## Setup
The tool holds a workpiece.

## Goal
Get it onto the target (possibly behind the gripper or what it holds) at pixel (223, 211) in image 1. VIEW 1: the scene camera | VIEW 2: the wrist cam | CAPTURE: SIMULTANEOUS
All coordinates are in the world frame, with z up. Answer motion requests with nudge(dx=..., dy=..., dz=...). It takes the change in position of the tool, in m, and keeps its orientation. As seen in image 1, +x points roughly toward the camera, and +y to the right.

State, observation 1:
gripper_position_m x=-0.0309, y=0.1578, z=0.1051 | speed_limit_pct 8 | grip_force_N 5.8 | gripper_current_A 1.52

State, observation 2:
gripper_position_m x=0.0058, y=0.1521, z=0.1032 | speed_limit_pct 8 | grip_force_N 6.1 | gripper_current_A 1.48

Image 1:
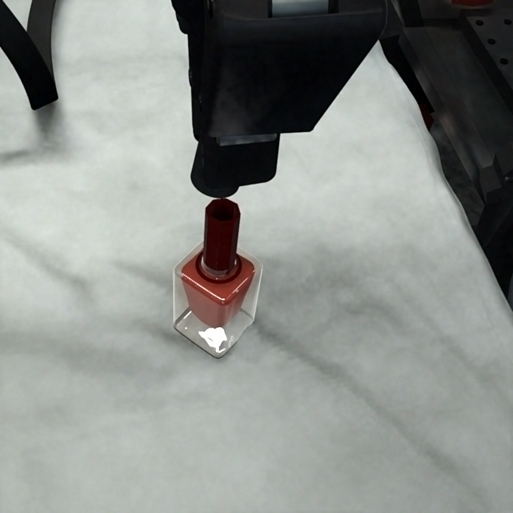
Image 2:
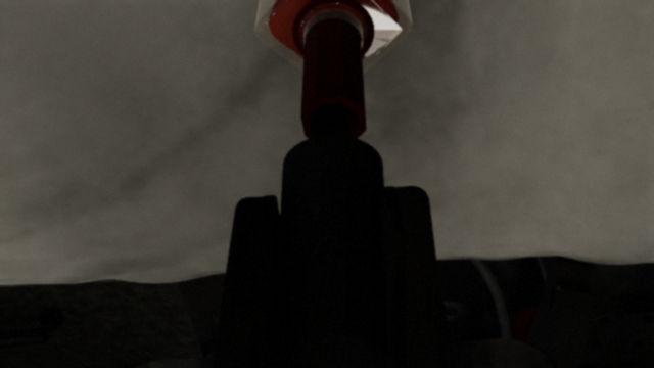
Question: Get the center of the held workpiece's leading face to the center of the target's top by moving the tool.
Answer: nudge(dx=-0.0008, dy=0.0035, dz=-0.0161)
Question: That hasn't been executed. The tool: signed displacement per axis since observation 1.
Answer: x=0.0367, y=-0.0057, z=-0.0019
